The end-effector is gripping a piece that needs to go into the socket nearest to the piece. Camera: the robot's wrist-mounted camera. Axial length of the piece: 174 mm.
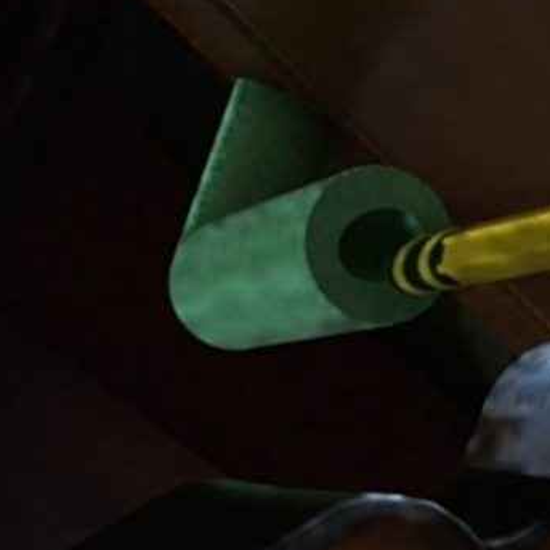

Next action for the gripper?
Move the piece 3.7 mm up in the image. Then guide it straight in.
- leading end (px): (416, 269)
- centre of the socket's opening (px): (381, 244)
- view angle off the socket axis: 23°

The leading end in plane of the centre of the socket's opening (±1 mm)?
no
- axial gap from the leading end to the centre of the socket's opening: 7.6 mm
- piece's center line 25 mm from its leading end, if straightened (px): (516, 246)
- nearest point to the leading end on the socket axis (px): (407, 237)
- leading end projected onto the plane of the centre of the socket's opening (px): (390, 274)
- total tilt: 1°
